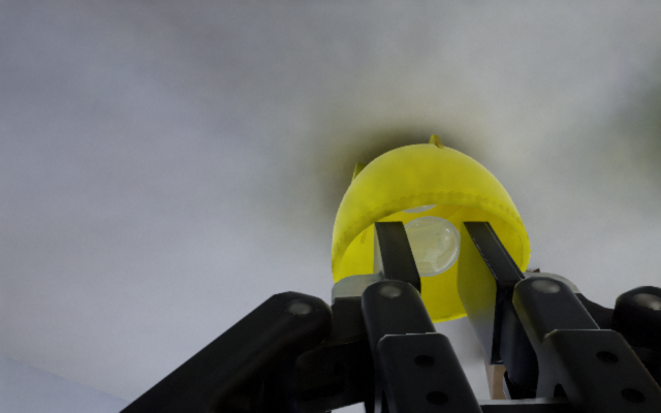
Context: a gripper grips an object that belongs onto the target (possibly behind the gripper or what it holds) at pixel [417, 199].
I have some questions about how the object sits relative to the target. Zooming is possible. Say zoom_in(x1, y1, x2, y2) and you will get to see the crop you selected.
zoom_in(300, 100, 480, 280)
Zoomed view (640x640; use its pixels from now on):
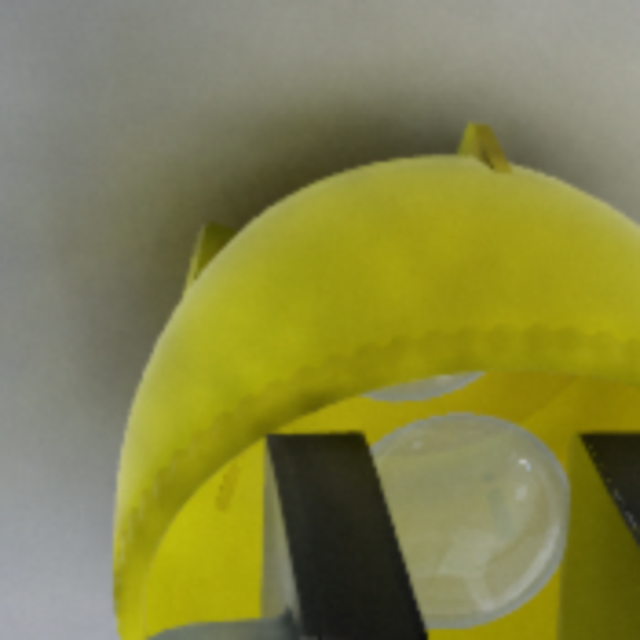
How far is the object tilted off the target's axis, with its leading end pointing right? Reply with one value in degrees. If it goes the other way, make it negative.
-2
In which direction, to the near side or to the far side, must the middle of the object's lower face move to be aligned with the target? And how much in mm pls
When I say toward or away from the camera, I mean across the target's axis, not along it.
Far side, 9.0 mm
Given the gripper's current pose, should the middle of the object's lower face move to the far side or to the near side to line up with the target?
Far side
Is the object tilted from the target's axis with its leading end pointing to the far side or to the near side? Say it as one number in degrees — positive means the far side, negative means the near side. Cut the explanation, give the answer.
8
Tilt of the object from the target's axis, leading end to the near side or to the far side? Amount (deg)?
Far side, 8°
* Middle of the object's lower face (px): (445,501)
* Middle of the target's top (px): (417,353)
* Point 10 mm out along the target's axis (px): (432,434)
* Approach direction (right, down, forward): [-0.04, -0.71, 0.71]
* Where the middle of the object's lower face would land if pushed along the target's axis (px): (403,280)
